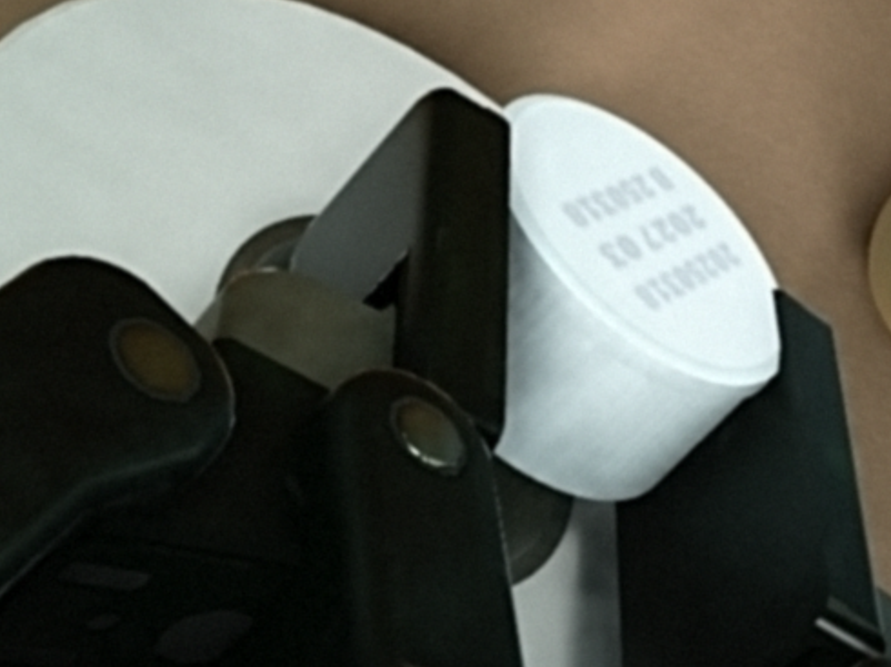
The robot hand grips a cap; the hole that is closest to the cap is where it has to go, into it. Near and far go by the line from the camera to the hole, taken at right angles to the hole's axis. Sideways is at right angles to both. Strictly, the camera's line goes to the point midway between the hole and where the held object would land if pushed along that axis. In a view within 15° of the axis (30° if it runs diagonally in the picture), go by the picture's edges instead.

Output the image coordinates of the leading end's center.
[531, 353]
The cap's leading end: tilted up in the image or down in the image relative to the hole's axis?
Down
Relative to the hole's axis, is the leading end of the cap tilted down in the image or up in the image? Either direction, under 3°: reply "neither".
Down
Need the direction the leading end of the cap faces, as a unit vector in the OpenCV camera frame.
[-0.61, 0.63, 0.48]
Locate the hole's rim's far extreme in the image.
[493, 320]
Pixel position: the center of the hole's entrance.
[402, 397]
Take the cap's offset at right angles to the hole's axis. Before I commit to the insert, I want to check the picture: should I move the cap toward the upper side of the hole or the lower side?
Move it toward the upper side in the picture.
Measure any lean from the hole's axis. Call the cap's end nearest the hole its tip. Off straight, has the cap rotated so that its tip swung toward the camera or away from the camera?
Toward the camera
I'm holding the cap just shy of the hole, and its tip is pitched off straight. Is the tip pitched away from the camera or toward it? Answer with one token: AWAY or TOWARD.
TOWARD
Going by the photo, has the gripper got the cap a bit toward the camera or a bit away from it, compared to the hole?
A bit away from the camera, 5.5 mm.
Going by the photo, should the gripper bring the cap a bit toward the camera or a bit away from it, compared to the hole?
A bit toward the camera, 5.5 mm.
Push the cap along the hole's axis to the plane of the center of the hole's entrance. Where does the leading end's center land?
[466, 408]
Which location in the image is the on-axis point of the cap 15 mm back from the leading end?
[644, 236]
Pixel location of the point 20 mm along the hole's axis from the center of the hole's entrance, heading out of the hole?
[550, 267]
